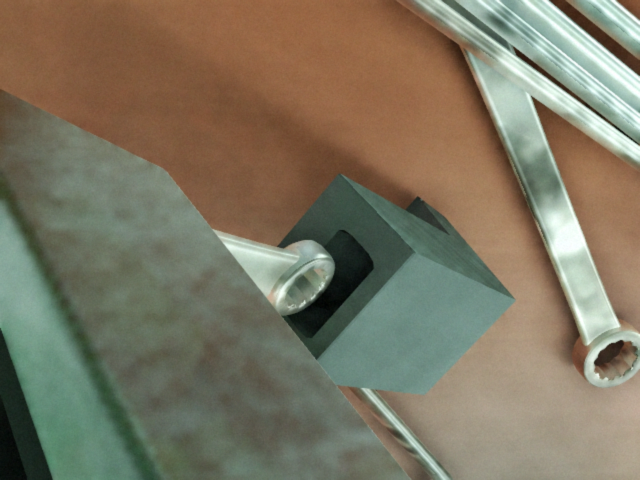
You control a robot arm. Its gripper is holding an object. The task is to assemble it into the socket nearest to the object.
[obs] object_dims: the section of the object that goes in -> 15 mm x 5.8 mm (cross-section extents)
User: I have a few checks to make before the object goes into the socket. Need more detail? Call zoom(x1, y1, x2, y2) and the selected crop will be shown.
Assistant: zoom(190, 190, 400, 400)
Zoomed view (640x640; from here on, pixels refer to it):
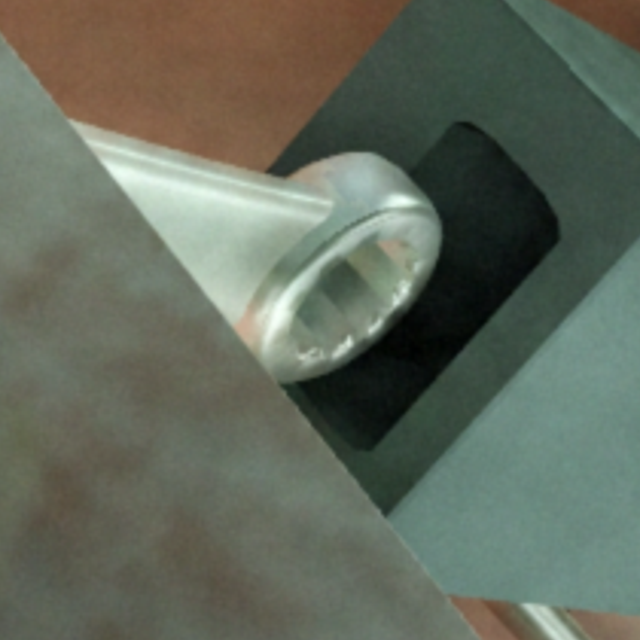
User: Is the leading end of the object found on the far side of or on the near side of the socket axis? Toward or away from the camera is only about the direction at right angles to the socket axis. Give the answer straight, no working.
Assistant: Far side
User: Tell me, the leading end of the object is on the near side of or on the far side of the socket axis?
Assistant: Far side
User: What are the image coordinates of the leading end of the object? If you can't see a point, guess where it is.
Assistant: (385, 283)
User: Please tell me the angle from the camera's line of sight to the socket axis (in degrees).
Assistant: 34
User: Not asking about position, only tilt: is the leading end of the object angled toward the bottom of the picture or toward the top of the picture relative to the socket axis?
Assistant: Up
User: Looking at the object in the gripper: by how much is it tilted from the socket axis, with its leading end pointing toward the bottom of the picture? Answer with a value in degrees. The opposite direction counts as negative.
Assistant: -2
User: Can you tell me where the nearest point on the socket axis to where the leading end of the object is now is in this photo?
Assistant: (399, 281)
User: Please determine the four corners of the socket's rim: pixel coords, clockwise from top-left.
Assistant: (465, 107), (573, 226), (359, 465), (264, 340)
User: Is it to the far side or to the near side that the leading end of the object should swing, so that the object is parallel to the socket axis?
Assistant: Near side
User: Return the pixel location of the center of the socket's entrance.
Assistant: (412, 285)
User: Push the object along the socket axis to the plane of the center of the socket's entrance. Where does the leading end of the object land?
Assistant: (399, 288)
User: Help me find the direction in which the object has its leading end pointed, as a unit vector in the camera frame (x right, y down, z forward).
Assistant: [0.49, 0.17, 0.86]
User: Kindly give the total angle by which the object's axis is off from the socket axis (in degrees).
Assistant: 5
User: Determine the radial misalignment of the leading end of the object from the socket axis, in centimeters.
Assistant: 0.10
